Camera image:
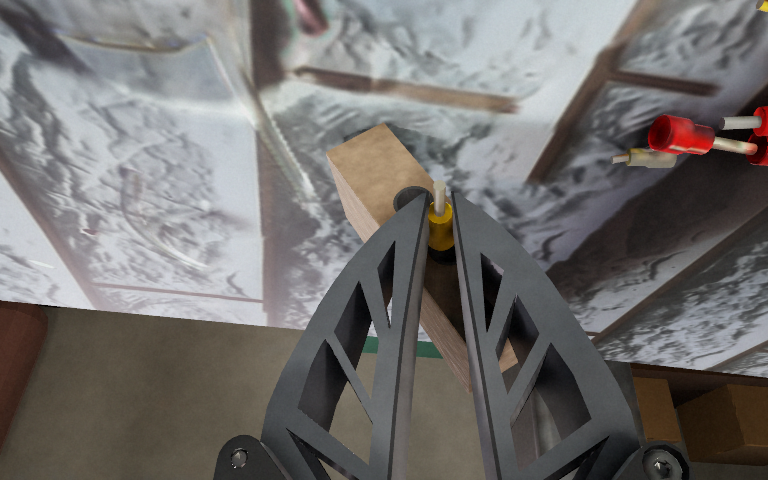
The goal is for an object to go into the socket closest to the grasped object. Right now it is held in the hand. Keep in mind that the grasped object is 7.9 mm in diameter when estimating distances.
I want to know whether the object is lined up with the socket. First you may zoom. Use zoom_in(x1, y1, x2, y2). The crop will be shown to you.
zoom_in(390, 120, 540, 270)
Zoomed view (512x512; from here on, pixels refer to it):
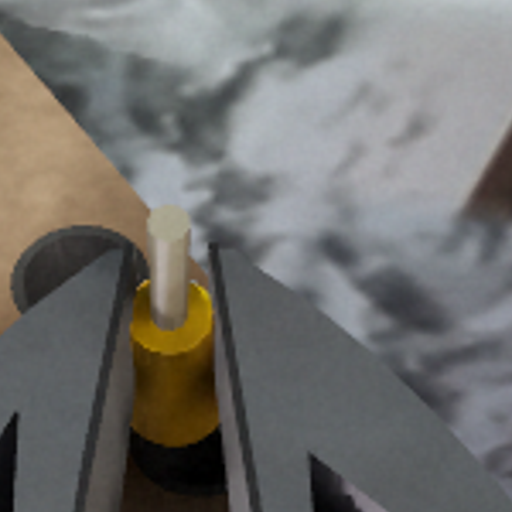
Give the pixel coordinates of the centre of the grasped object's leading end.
(174,398)
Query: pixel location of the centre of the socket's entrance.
(201,431)
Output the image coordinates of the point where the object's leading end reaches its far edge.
(172,350)
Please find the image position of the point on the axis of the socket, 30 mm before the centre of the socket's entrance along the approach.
(190,177)
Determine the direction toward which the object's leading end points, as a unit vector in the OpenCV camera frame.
[0.12, 0.39, 0.91]
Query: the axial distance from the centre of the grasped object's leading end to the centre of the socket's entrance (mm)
2.3
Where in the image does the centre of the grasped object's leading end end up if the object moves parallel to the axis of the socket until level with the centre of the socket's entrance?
(175,415)
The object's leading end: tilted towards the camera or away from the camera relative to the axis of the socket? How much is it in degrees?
9 deg away
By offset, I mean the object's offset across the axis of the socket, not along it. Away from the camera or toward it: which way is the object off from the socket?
away
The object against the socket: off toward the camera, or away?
away
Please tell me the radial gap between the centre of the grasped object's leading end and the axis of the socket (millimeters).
2.5
